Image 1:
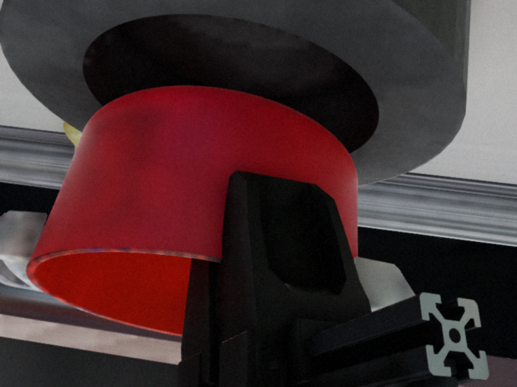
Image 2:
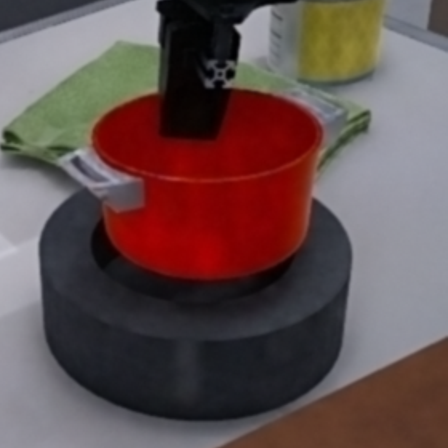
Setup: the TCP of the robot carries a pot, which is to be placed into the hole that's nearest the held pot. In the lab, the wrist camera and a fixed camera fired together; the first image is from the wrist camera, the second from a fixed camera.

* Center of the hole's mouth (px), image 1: (230, 106)
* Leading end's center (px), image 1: (222, 154)
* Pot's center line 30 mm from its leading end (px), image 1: (205, 248)
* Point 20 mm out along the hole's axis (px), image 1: (218, 169)
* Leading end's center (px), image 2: (204, 232)
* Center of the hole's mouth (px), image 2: (190, 241)
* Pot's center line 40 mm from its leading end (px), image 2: (204, 145)
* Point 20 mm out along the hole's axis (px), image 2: (191, 202)
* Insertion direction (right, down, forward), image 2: [0.10, 0.84, 0.54]
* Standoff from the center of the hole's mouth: 10.9 mm
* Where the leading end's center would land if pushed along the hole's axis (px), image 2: (203, 254)
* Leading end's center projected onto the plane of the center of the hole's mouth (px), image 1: (228, 122)
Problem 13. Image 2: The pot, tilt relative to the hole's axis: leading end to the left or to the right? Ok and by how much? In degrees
Right, 1.4°
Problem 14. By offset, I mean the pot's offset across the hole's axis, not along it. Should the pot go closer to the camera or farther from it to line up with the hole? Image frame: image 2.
Farther
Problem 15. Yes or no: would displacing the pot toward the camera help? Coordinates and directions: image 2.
No
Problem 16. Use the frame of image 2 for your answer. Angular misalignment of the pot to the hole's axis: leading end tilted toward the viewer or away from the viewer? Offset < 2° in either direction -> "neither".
Toward
